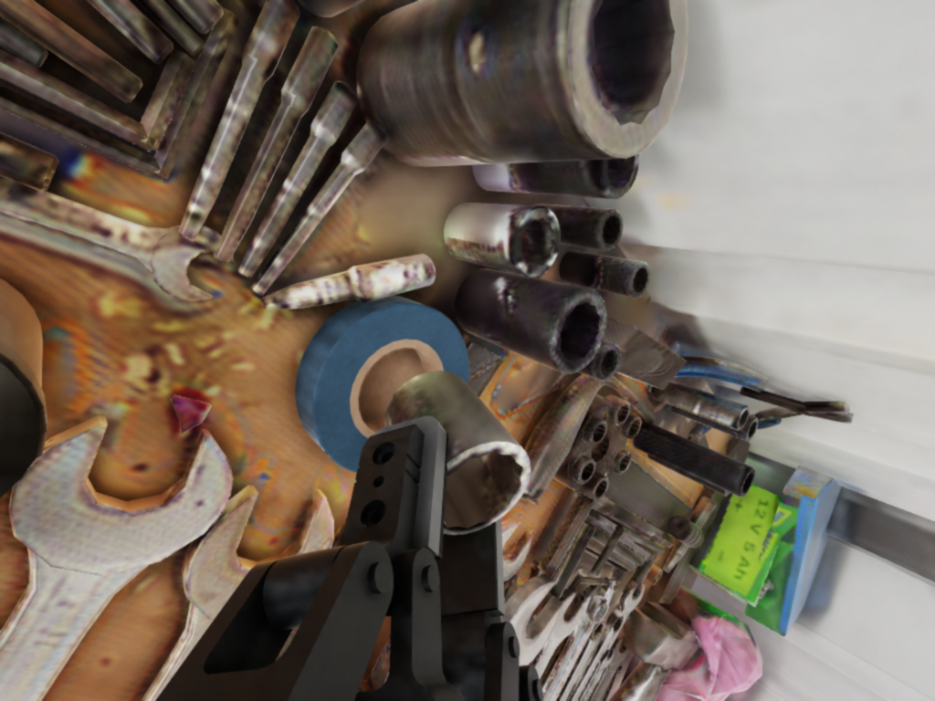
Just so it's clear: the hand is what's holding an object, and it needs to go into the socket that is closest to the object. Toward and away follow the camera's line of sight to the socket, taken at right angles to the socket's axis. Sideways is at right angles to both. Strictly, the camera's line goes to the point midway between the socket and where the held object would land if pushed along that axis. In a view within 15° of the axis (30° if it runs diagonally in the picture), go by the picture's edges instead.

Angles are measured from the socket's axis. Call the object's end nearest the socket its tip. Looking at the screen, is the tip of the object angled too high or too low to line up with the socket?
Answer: Too high

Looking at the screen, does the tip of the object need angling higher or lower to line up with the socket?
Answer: Lower

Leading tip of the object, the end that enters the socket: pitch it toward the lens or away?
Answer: Toward the lens

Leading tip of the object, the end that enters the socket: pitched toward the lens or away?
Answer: Away

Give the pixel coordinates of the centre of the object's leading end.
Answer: [429, 410]

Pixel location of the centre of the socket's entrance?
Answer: [400, 392]

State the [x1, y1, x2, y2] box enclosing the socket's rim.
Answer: [358, 347, 437, 435]

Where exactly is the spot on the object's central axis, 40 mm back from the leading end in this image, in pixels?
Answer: [479, 490]

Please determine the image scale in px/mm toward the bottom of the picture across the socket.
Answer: 2.7

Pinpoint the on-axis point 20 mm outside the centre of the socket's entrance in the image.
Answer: [431, 411]

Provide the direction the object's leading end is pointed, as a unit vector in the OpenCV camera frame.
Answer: [-0.42, -0.47, 0.78]

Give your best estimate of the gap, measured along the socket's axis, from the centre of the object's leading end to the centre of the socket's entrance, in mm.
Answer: 19.5 mm

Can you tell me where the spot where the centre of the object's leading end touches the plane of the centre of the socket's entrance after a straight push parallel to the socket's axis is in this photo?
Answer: [399, 391]

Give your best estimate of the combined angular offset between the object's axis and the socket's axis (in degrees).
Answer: 17°
